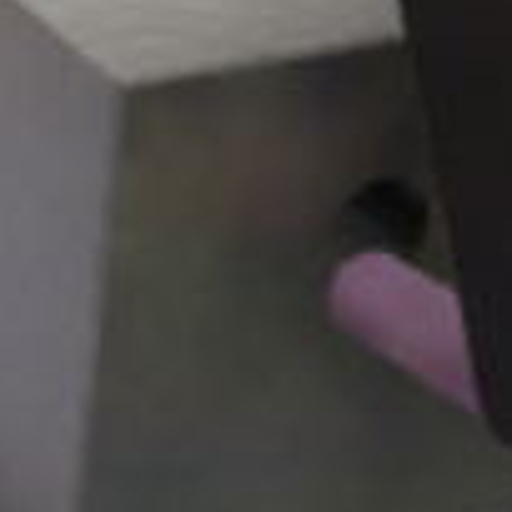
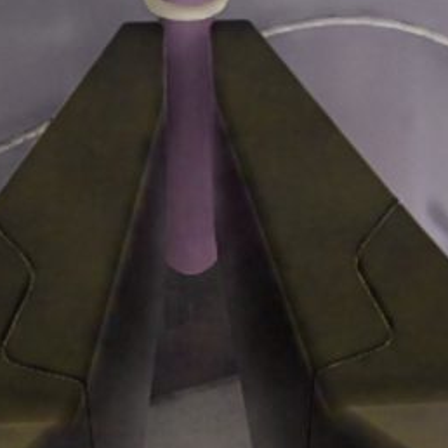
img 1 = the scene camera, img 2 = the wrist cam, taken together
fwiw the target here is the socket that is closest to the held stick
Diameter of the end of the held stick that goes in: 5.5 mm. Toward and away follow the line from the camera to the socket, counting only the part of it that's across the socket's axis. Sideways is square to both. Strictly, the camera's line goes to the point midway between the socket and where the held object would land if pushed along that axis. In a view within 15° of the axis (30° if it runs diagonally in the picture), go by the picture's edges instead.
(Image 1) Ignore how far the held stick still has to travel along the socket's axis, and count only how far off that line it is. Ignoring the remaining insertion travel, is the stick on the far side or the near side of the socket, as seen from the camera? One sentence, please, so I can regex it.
It is on the near side.
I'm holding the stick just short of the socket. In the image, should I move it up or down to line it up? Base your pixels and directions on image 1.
up
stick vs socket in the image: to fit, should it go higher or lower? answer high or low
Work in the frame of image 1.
high
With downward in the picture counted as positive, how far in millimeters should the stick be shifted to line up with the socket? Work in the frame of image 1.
-4 mm
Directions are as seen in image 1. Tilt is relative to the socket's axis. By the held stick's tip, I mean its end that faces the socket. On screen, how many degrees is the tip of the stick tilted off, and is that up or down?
6°, down
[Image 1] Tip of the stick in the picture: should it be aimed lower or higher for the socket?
higher
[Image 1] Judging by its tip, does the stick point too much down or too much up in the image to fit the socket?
down
